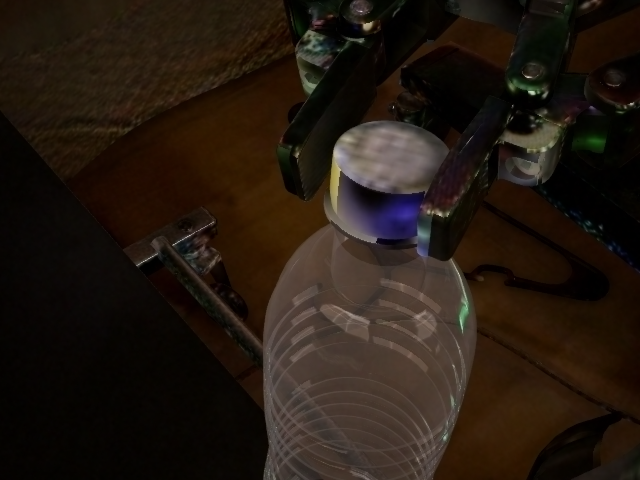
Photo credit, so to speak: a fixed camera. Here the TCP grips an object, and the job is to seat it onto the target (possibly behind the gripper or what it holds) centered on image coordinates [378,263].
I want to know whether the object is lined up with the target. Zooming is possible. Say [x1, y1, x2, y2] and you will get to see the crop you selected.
[210, 110, 520, 420]
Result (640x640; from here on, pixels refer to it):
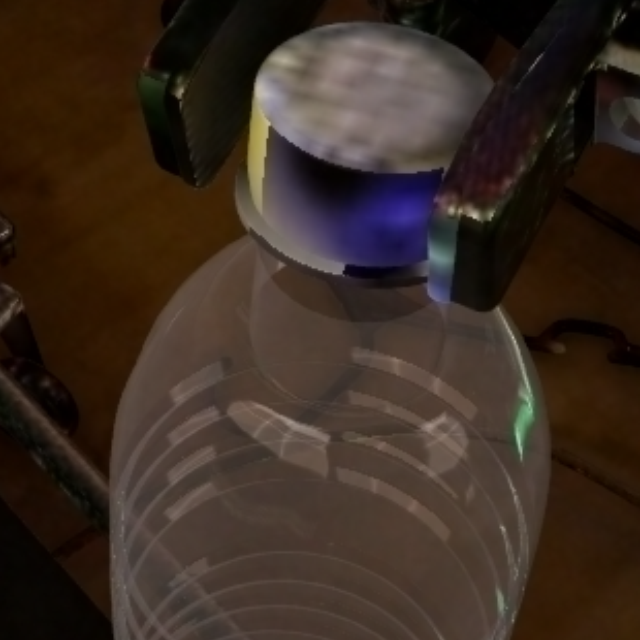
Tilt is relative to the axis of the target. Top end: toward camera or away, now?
away
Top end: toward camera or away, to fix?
toward
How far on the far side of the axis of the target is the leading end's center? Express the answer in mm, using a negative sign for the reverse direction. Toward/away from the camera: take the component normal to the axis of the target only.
4
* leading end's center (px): [363, 205]
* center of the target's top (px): [347, 317]
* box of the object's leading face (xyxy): [234, 125, 491, 292]
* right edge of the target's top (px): [490, 338]
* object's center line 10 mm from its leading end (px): [373, 142]
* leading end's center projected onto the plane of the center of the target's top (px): [350, 293]
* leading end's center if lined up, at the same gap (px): [360, 229]
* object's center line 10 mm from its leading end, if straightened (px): [371, 152]
